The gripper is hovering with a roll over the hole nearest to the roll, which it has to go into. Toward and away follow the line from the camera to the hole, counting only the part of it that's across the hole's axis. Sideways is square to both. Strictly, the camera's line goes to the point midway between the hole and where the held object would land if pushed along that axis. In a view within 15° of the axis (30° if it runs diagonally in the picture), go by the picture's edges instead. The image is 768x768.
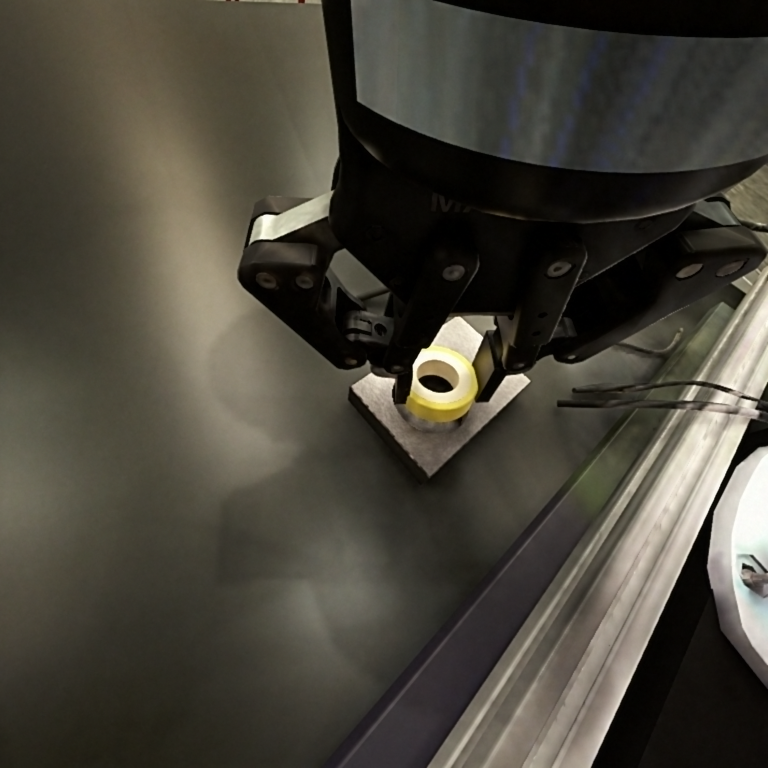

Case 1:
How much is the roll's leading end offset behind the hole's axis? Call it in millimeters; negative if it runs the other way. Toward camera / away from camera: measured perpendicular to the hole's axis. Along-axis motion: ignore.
+3.6
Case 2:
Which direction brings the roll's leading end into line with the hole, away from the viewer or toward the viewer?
toward
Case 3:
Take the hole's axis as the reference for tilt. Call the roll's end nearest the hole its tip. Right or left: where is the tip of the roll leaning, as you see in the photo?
right
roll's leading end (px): x=434, y=390
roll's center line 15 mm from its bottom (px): x=438, y=375
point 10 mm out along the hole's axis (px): x=436, y=390
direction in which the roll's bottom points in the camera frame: [-0.02, 0.53, 0.85]
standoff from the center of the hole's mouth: 3.3 mm
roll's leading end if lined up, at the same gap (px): x=432, y=395
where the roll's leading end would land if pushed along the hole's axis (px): x=432, y=393
